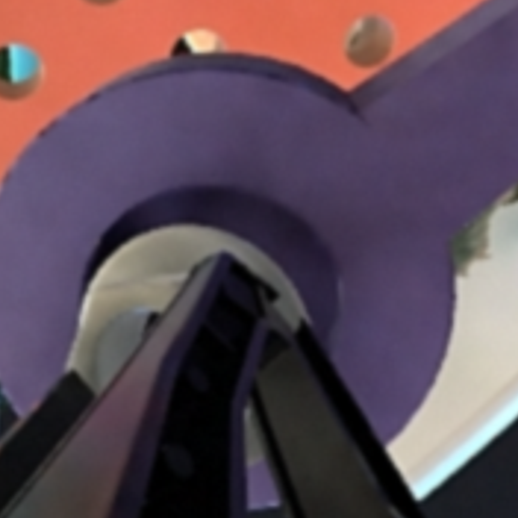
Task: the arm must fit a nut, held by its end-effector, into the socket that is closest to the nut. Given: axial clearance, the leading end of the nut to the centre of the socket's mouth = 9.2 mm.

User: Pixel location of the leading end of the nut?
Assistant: [195, 350]

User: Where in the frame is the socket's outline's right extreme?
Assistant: [340, 333]

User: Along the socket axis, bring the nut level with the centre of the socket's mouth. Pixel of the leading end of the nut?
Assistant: [201, 323]

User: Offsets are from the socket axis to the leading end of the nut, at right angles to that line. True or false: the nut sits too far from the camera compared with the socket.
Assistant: True

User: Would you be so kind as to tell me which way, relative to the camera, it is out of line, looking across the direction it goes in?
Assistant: Away from the camera

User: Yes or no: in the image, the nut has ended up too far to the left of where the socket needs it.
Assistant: Yes

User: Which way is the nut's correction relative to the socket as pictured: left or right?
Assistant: Right

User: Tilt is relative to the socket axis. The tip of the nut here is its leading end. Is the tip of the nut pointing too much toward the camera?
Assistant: No

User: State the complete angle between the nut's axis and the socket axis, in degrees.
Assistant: 24 degrees

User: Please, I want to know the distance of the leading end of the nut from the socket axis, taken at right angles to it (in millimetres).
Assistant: 2.3 mm
